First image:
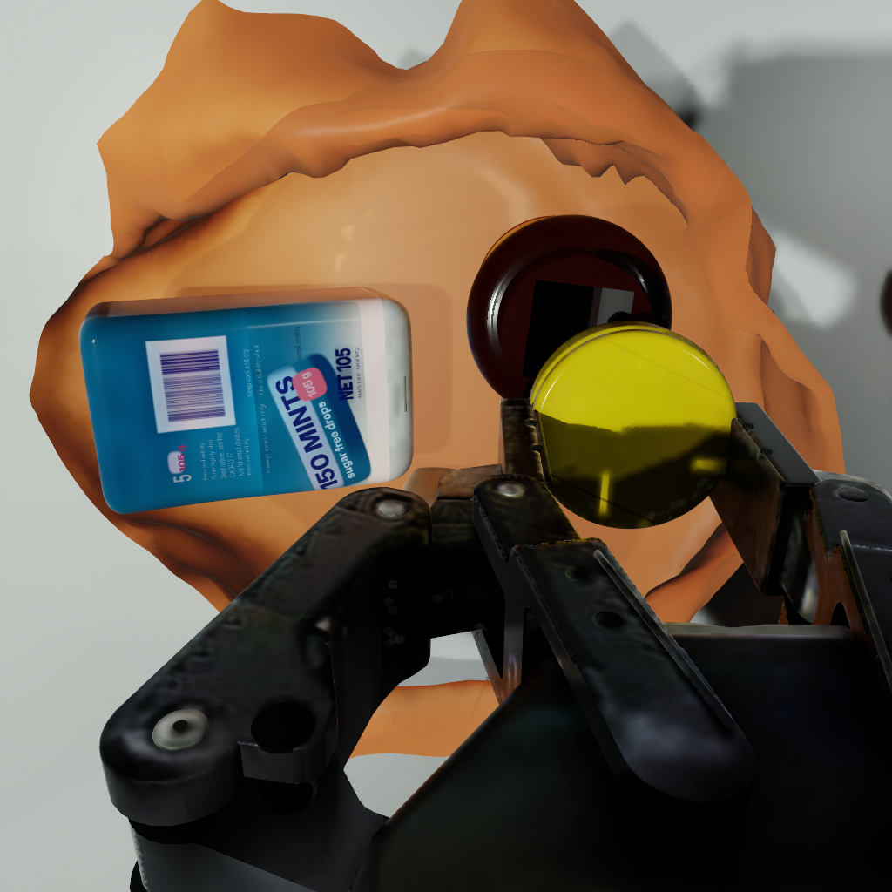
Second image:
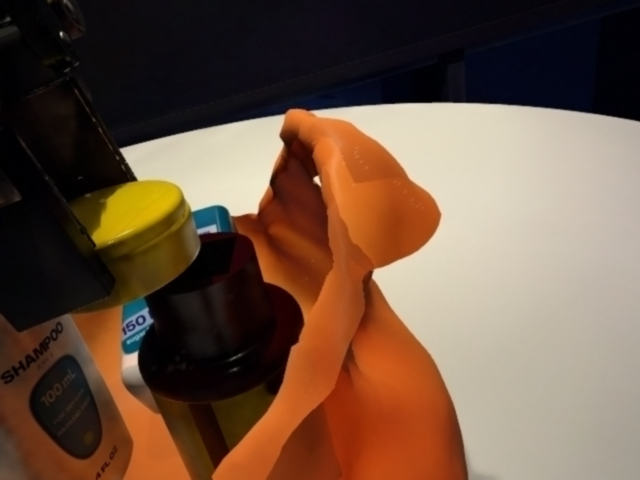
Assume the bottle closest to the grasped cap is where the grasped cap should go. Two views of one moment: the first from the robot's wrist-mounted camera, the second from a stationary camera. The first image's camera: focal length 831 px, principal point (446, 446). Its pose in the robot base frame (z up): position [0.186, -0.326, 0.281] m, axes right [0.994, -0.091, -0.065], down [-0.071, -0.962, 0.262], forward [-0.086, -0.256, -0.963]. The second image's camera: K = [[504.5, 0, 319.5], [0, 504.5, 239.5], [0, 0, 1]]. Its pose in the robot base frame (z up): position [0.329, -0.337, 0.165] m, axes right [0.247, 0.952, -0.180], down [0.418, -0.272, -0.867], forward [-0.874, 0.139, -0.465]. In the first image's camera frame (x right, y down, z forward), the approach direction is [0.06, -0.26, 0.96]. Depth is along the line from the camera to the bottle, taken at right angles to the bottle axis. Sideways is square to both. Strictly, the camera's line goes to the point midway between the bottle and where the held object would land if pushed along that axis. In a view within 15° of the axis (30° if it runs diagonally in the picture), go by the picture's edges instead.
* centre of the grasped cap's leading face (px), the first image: (622, 416)
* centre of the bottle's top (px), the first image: (577, 334)
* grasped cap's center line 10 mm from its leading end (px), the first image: (629, 428)
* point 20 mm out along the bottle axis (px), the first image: (586, 348)
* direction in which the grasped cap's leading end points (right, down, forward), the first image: [0.06, -0.28, 0.96]
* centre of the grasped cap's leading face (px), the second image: (122, 265)
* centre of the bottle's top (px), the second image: (196, 260)
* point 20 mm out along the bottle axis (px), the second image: (173, 194)
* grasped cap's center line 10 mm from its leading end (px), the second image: (106, 231)
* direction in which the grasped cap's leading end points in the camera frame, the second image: [0.20, 0.86, 0.47]
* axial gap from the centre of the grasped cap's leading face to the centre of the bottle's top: 8.1 mm
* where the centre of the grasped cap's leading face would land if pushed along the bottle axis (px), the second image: (134, 292)
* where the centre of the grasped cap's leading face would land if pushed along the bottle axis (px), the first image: (617, 407)

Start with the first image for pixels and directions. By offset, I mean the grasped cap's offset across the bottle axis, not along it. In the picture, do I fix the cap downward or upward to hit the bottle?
Fix it upward in the picture.

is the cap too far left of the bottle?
no

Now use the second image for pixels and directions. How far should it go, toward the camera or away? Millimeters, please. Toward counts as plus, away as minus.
-4.8 mm

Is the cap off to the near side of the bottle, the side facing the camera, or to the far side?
near
